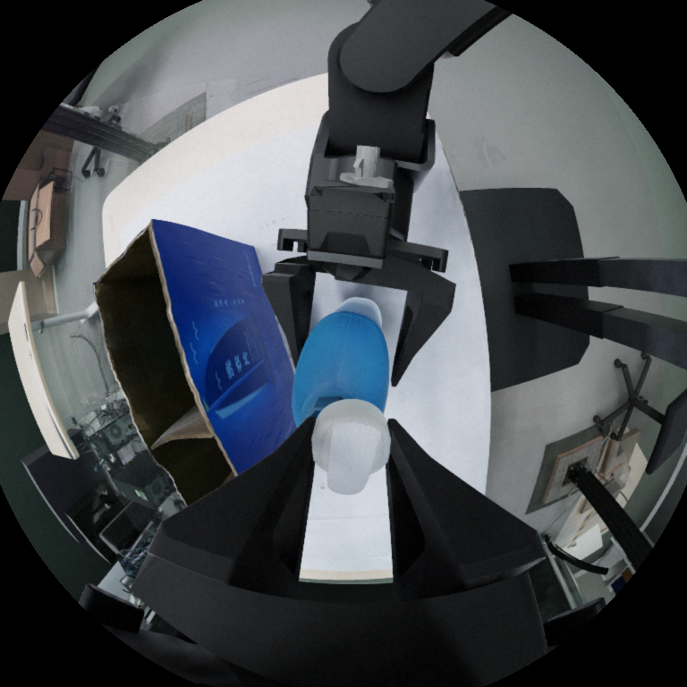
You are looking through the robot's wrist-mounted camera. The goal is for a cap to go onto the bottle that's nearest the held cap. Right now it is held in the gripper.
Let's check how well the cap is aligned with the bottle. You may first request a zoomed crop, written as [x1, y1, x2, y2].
[280, 380, 430, 530]
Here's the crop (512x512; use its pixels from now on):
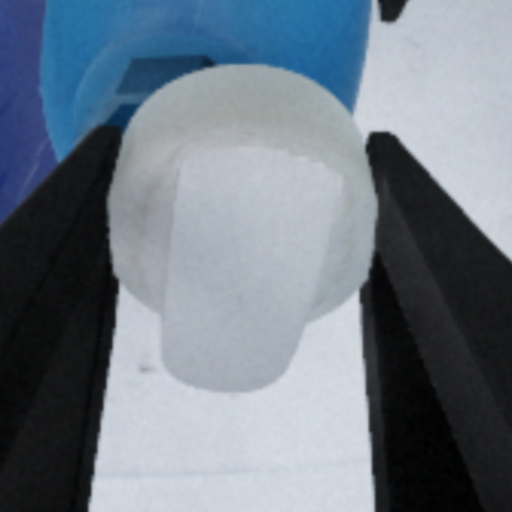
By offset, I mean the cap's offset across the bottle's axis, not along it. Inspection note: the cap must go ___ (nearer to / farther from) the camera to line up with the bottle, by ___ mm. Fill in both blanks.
Farther from, 4.9 mm
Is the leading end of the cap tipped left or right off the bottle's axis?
left
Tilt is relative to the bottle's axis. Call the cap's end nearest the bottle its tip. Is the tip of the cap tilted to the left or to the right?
The tip is tilted to the left.
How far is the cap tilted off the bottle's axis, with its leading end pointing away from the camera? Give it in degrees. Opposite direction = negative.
-3
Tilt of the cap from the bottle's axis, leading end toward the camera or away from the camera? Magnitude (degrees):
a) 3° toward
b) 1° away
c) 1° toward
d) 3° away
a
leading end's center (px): (242, 170)
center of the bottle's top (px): (168, 174)
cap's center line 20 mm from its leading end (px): (240, 278)
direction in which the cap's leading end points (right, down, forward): [0.03, -0.30, 0.95]
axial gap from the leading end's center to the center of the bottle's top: 2.4 mm
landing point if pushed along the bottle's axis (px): (244, 160)
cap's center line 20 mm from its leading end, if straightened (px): (226, 268)
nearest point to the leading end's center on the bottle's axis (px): (165, 184)
